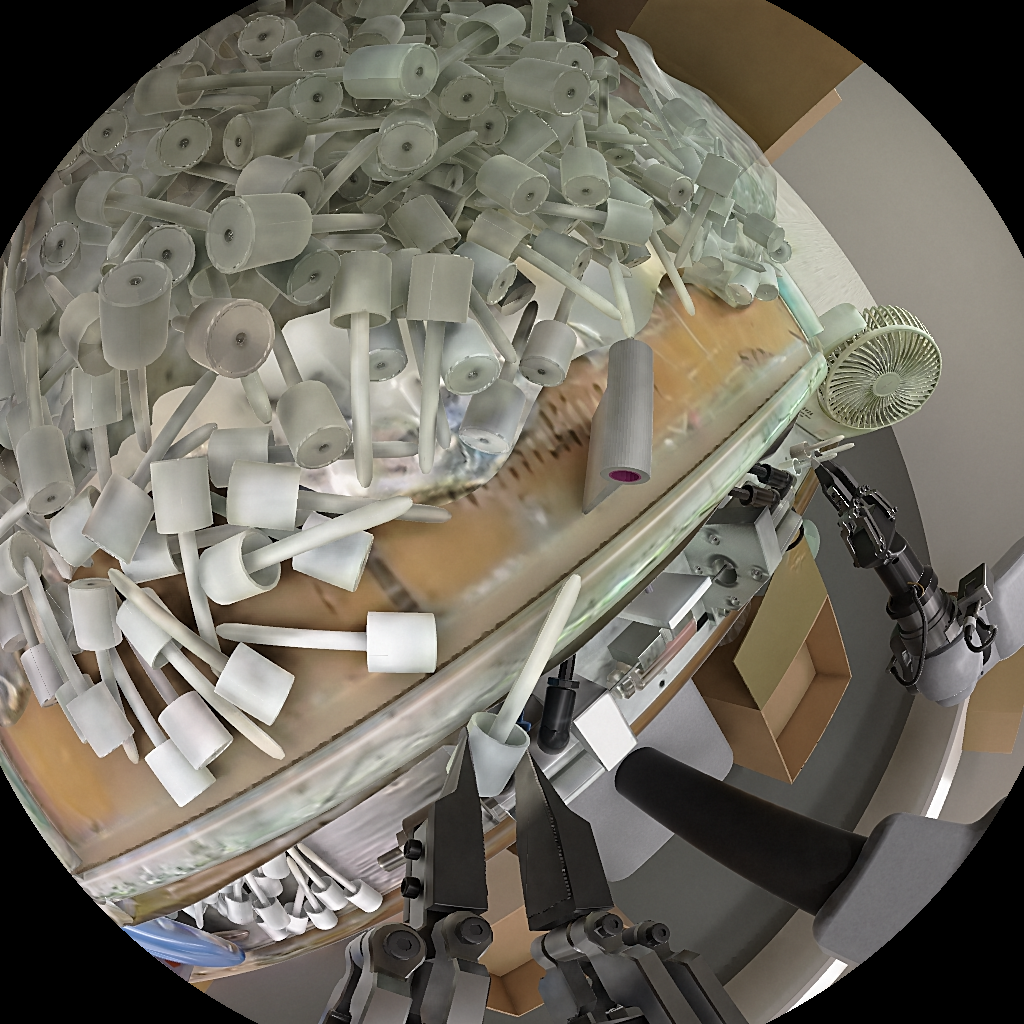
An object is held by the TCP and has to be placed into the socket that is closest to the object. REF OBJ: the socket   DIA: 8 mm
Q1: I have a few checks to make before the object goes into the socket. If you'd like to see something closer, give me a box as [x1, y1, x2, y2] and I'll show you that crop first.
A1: [410, 370, 700, 660]
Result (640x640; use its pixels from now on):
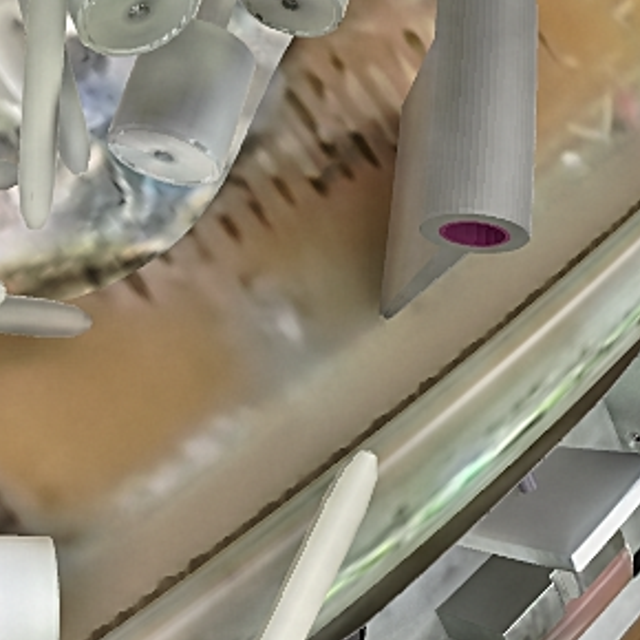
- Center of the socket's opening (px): (474, 234)
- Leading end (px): (369, 450)
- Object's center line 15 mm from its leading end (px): (321, 554)
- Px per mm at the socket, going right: 7.8
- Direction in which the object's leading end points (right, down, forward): [0.42, -0.91, 0.08]
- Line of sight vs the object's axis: 90°
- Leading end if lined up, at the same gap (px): (452, 453)
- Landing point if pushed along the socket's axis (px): (395, 247)
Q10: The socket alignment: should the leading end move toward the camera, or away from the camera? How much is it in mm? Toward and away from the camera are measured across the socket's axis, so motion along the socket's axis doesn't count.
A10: 8.3 mm toward
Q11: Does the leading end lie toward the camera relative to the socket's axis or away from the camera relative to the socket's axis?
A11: Away
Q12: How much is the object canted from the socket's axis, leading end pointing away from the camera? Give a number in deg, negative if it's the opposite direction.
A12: -5
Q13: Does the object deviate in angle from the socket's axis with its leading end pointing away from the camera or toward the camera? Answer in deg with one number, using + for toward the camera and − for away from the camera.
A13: +5
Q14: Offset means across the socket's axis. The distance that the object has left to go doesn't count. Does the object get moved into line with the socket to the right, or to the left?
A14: right
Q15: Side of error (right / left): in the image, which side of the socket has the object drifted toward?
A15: Left
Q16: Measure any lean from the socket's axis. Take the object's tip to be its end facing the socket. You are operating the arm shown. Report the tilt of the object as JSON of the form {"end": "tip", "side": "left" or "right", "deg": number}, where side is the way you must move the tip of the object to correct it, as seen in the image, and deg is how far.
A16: {"end": "tip", "side": "left", "deg": 17}
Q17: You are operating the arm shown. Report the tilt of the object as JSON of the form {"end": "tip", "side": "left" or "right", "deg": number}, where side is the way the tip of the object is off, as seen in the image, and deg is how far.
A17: {"end": "tip", "side": "right", "deg": 17}
